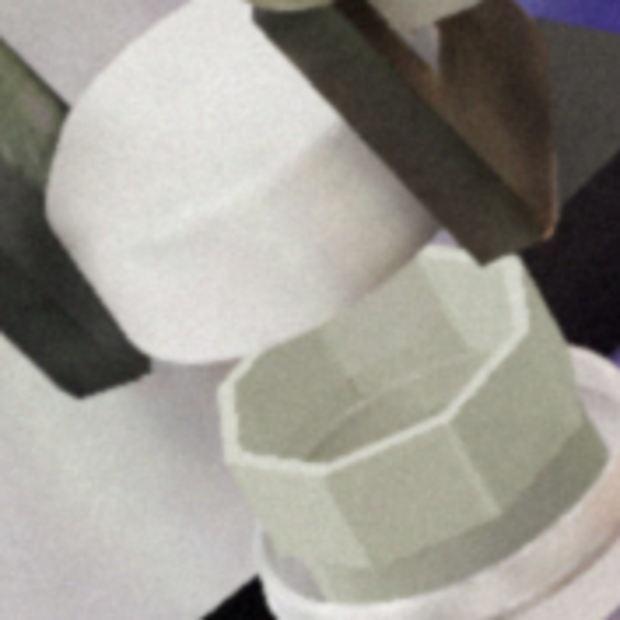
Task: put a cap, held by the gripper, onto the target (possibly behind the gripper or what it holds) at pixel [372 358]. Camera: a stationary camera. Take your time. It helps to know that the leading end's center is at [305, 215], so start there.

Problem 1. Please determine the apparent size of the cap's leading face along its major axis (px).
429
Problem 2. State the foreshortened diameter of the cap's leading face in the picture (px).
199
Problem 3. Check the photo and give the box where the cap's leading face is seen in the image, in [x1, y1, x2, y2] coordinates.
[122, 70, 493, 365]
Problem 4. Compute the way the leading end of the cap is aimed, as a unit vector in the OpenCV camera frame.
[0.49, 0.74, 0.46]
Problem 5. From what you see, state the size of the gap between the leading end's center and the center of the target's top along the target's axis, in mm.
14
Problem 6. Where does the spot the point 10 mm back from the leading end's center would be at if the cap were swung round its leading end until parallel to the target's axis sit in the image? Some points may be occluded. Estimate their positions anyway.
[252, 119]
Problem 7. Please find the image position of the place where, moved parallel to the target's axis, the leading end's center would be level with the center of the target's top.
[378, 345]
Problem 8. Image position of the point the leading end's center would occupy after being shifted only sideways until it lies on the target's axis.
[299, 228]
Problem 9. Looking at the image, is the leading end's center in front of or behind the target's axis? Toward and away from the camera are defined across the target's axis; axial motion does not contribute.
Behind
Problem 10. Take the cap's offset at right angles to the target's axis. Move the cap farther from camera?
No
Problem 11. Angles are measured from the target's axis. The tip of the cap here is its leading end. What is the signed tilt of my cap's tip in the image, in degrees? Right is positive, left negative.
5°
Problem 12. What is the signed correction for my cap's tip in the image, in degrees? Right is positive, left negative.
-5°
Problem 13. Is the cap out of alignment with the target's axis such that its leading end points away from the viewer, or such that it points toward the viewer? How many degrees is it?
2 degrees toward
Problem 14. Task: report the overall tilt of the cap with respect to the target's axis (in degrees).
5
